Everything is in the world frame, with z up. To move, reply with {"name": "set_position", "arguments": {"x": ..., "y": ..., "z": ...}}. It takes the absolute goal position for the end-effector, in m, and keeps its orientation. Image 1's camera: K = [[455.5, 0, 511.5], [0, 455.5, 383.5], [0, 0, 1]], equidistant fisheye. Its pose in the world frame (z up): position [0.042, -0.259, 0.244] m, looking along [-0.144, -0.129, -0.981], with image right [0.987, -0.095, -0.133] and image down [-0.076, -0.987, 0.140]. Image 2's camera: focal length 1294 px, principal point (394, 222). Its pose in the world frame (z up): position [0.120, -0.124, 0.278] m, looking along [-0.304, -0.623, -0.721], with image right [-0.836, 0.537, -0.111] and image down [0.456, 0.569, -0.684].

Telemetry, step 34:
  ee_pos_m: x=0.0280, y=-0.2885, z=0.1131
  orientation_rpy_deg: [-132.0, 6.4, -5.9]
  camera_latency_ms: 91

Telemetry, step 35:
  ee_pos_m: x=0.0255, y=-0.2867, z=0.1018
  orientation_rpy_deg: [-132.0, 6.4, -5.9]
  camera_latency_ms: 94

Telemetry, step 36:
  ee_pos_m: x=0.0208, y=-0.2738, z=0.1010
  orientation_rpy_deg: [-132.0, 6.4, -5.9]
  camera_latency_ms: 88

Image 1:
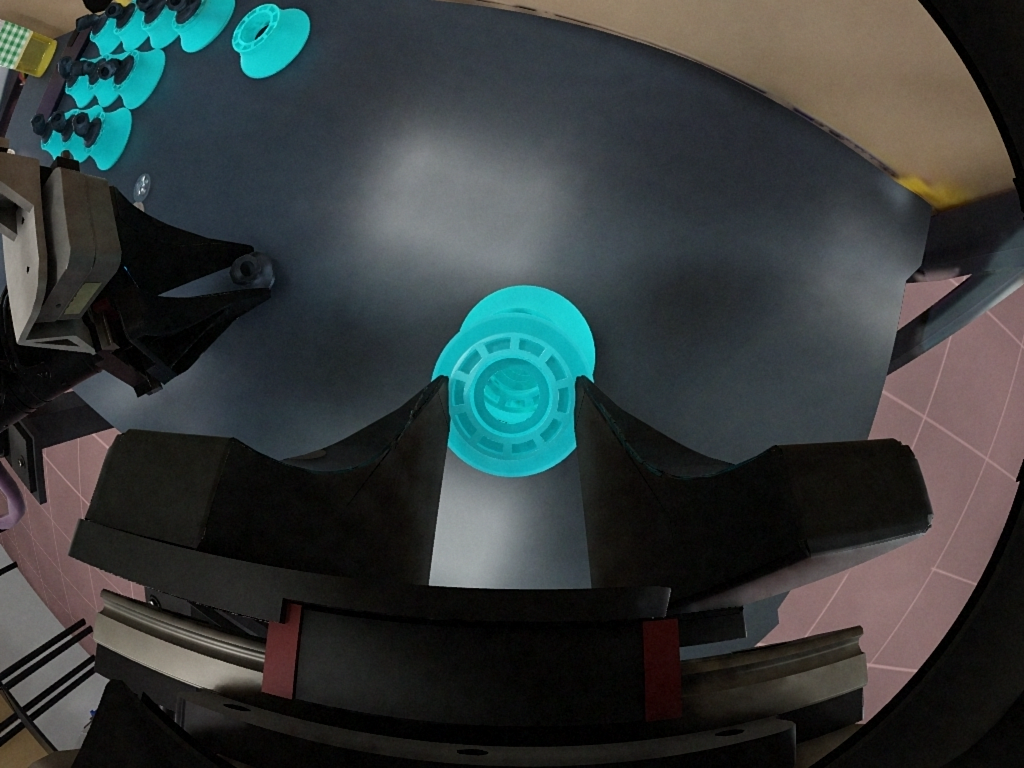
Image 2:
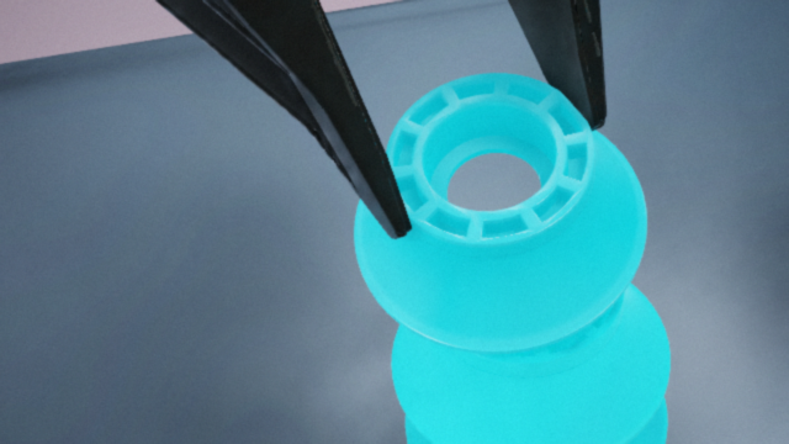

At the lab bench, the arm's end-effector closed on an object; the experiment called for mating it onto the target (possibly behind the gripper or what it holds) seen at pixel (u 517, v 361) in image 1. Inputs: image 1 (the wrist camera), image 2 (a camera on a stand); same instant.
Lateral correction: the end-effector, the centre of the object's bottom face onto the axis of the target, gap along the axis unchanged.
{"name": "set_position", "arguments": {"x": 0.0232, "y": -0.2618, "z": 0.1010}}
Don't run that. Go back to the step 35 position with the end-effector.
{"name": "set_position", "arguments": {"x": 0.0255, "y": -0.2867, "z": 0.1018}}
